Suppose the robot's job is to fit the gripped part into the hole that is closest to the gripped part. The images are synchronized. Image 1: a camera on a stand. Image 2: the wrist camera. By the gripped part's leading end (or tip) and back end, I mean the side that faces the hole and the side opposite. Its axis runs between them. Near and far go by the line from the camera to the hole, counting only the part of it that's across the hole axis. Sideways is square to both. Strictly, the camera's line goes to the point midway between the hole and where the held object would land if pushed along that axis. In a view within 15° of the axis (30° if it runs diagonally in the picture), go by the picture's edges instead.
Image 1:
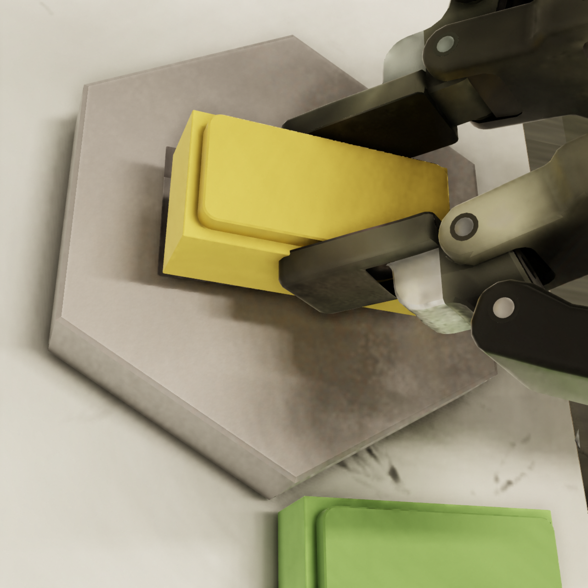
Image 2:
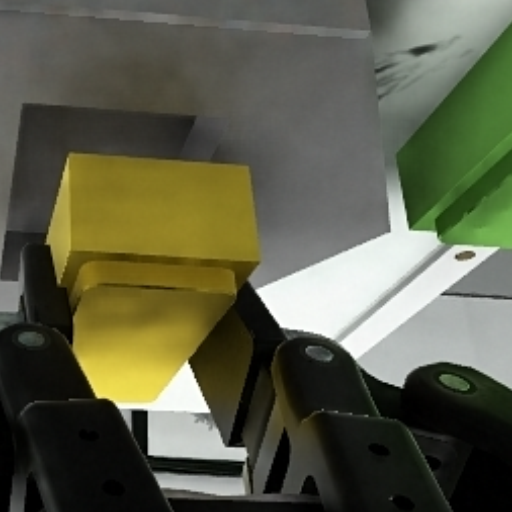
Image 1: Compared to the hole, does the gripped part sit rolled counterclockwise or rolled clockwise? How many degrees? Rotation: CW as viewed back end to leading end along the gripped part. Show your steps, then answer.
Across its leading end, its midline runs from (167, 212) to (413, 259)
Matched to the hole, that would run from (167, 214) to (413, 257)
So it's rolled about 1° clockwise
Final answer: 1 degree clockwise
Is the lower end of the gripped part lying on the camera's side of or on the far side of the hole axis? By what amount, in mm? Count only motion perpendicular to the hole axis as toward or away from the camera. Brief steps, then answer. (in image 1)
Image 1: leading end at (296, 236), hole at (294, 230)
Image 2: leading end at (120, 249), hole at (94, 213)
Let g be the gap along the axis, d the offset away from image 1's camera, and s the offset to the right in image 1
s ≈ 1.3 mm
In image 1 it looks -1.0 mm out along the axis: 0.57 g + 0.82 d = -1.0
In image 2 it looks 7.5 mm out along the axis: 0.86 g - 0.34 d - 0.39 s = 7.5
Solving: g = 6.9 mm, d = -6.0 mm
Final answer: 6.0 mm to the camera's side
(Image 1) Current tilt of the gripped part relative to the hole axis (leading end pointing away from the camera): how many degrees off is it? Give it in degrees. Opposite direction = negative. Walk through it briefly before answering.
Leading end at (296, 236)
20 mm back along its center line: (327, 197)
If it were straight, that would be at (326, 196)
The difference has a component of 0.1 px towards the camera
At about 3.54 px/mm, that's 0.1 / 3.54 = 0.0 mm
Its back end leans asin(0.0 / 20) = 0° that way
Final answer: 0
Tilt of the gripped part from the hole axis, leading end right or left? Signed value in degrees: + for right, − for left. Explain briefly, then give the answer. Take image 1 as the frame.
Leading end at (296, 236)
20 mm back along its center line: (327, 197)
If it were straight, that would be at (326, 196)
The difference has a component of 1.9 px right
At about 4.44 px/mm, that's 1.9 / 4.44 = 0.4 mm
Its back end leans asin(0.4 / 20) = 1° that way, so its leading end points left
Final answer: -1
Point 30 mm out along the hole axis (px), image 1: (338, 168)
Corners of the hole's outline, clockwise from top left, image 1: (166, 146), (411, 192), (420, 312), (157, 275)
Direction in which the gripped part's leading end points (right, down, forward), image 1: [-0.35, 0.39, 0.86]
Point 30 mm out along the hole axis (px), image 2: (95, 346)
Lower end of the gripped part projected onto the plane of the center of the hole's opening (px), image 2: (119, 220)
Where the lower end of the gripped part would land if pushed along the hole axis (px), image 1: (287, 249)
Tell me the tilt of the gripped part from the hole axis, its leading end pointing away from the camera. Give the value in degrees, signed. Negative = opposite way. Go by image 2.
1
